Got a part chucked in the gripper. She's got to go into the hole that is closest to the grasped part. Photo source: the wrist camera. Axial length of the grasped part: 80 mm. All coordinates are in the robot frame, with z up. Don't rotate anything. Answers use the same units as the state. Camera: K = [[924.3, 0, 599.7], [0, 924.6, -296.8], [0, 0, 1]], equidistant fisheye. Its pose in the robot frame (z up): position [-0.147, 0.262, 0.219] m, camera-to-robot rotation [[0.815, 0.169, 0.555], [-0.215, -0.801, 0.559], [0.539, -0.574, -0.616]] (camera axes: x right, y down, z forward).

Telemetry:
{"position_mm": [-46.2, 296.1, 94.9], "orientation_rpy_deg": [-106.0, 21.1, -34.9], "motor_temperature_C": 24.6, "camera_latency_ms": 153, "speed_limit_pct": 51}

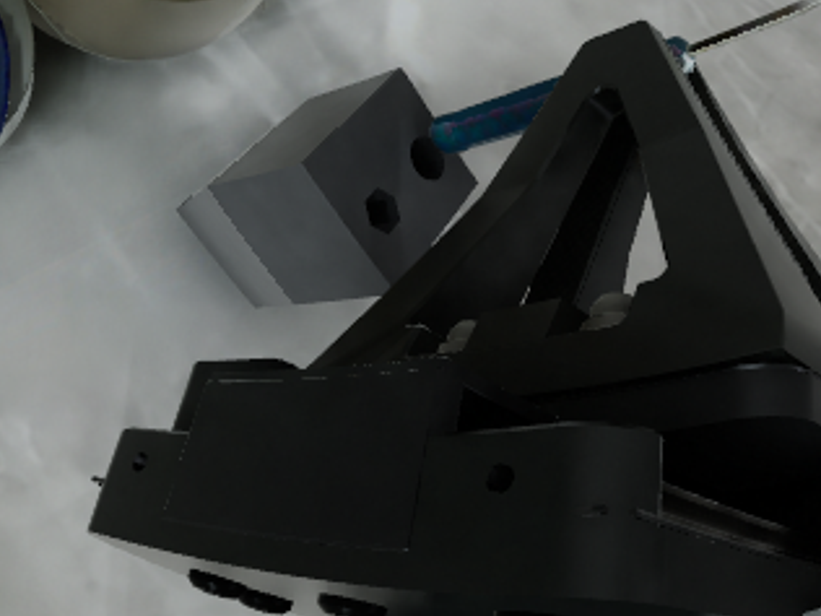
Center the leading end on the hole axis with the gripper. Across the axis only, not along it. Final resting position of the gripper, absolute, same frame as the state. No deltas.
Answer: [-48.6, 291.9, 95.9]
